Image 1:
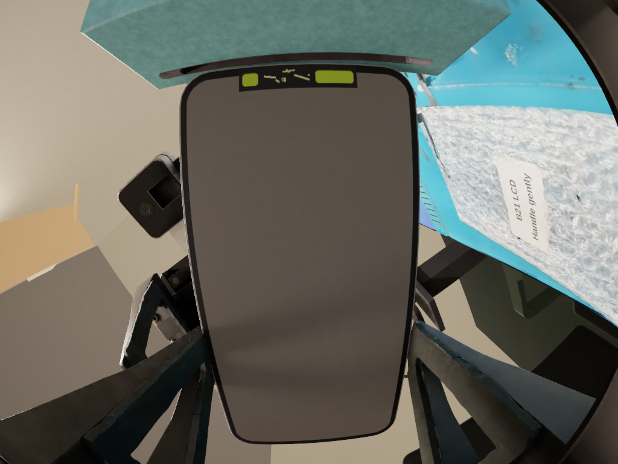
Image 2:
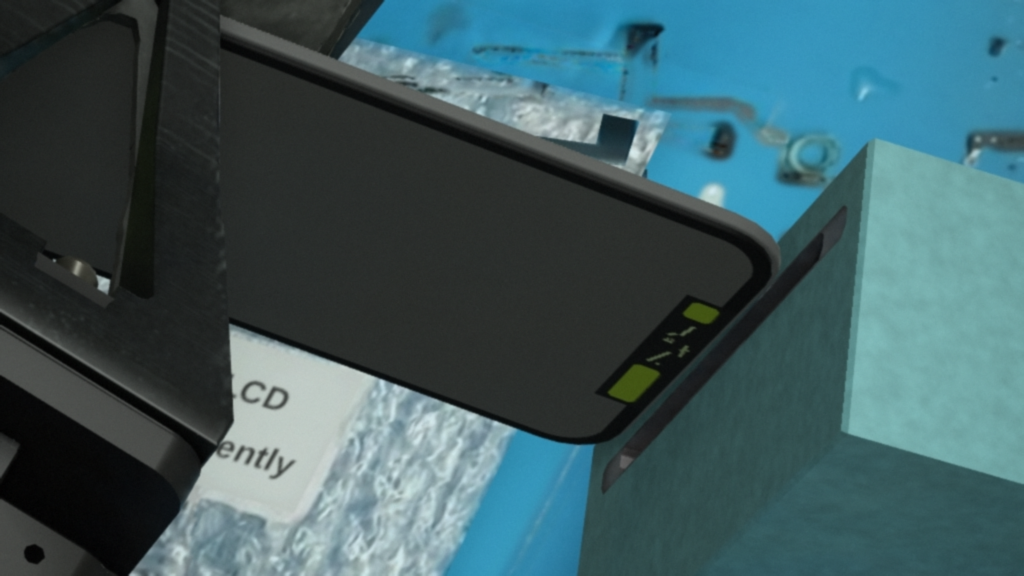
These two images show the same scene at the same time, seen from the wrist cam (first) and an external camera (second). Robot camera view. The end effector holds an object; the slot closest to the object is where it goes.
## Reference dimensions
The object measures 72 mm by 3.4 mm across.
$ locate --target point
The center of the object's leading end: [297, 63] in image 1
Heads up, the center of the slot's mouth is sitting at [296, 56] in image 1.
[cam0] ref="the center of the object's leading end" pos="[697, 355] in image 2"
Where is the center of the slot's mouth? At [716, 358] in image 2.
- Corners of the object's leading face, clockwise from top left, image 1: [193, 72], [399, 65], [395, 69], [197, 75]
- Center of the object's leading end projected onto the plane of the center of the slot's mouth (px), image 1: [296, 56]
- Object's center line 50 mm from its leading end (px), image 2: [363, 230]
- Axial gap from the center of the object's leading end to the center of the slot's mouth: 3 mm
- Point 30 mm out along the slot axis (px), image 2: [513, 300]
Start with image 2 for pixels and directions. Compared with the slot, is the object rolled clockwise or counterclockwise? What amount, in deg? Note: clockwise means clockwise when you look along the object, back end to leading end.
Clockwise, 1°
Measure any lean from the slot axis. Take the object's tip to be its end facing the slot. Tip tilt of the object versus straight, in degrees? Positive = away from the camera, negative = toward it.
-2°
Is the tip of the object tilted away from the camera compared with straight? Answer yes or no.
no
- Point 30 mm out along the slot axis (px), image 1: [300, 151]
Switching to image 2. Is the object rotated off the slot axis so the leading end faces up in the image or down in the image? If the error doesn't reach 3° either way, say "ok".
Down
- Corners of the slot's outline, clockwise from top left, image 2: [824, 228], [821, 256], [618, 475], [621, 450]
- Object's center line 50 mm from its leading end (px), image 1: [303, 230]
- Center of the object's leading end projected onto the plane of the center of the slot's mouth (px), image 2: [715, 360]
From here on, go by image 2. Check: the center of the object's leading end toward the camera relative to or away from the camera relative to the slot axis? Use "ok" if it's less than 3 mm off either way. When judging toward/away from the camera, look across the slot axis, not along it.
ok
